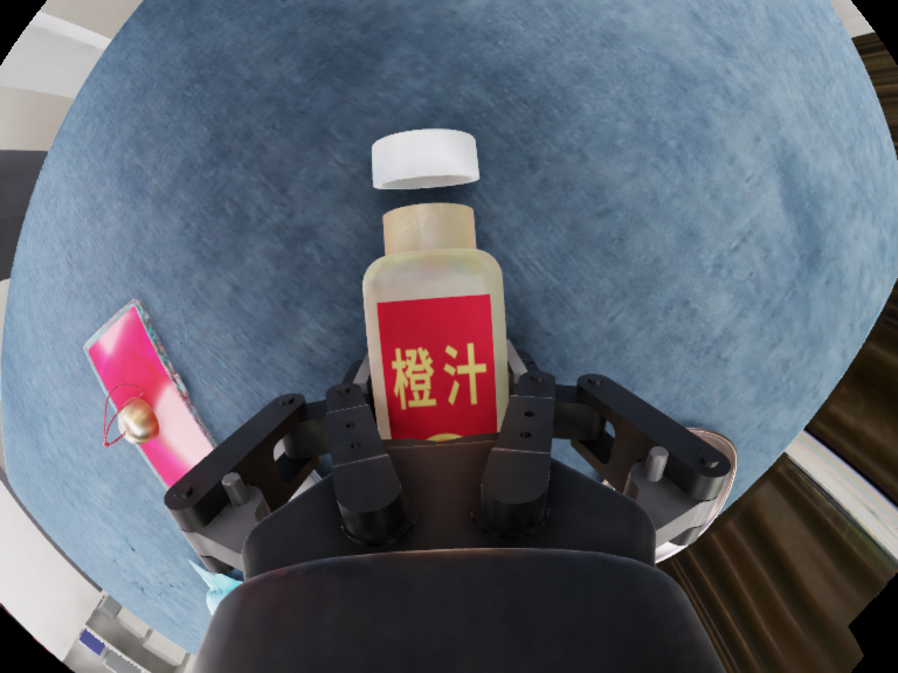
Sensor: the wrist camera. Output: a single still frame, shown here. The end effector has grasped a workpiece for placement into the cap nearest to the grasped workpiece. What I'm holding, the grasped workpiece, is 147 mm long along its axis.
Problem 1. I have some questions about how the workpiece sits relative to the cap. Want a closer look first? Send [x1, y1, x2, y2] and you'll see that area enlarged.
[270, 110, 630, 470]
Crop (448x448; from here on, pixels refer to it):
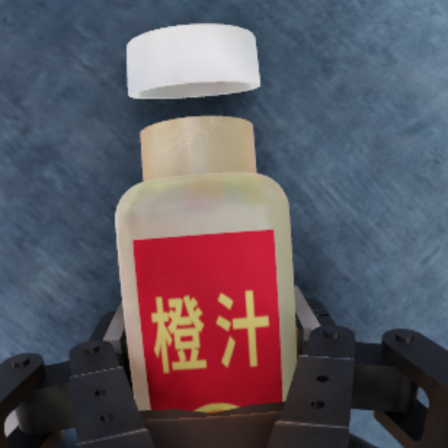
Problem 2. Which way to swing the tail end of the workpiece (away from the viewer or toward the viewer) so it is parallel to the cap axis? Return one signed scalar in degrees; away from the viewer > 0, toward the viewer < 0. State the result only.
11
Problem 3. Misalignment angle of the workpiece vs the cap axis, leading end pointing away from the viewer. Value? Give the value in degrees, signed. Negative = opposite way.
11
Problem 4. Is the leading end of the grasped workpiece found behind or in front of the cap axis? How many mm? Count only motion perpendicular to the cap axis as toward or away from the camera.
Unclear from this view: probably between 0.0 mm and 16.0 mm behind. A closer look or another angle would help.
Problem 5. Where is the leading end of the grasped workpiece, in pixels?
[196, 130]
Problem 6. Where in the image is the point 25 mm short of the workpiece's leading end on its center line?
[202, 209]
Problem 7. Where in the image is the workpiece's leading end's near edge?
[195, 116]
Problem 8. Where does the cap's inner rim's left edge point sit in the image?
[135, 96]
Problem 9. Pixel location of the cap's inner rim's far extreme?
[194, 96]
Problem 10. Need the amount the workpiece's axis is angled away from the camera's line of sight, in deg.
77°
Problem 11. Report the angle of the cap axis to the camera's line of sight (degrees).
83°
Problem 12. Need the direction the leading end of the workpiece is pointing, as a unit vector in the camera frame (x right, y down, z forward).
[-0.07, -0.99, -0.12]
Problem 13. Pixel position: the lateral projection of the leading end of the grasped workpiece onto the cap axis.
[197, 129]
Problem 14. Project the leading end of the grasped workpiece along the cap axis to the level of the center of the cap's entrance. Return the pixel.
[193, 92]
